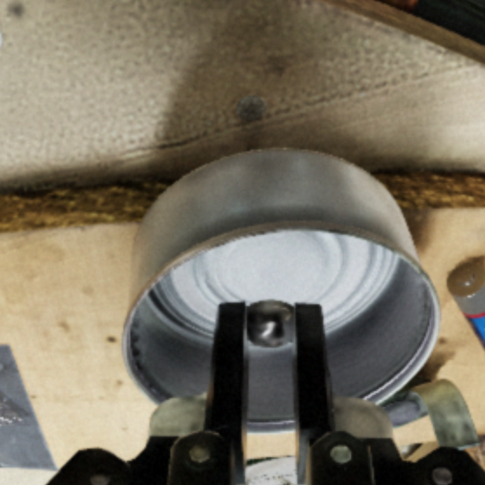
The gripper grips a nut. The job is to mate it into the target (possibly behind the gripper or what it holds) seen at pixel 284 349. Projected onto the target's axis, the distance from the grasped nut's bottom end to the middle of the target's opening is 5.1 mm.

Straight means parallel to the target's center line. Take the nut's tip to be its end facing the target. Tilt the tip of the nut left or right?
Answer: Left

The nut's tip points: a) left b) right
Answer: b

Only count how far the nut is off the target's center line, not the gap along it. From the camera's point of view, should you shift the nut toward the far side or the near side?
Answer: The far side

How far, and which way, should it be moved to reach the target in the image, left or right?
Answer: 2.3 mm right

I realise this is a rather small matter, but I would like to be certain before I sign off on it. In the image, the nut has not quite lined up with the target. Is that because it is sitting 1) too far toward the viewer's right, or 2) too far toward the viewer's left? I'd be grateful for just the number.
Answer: 2

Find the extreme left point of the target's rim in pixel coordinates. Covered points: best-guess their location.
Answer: [131, 371]

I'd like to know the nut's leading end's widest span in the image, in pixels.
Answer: 63 px

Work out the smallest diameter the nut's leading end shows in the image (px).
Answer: 41 px

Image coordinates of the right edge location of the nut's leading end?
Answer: [302, 317]

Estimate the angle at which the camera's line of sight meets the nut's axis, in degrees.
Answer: 48°

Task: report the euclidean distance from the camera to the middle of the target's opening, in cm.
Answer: 17.5 cm

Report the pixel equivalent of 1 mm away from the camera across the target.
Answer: 2.3

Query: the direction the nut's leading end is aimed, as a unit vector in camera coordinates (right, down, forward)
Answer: [-0.03, -0.77, 0.64]

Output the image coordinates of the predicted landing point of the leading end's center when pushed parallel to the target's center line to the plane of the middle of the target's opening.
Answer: [268, 304]
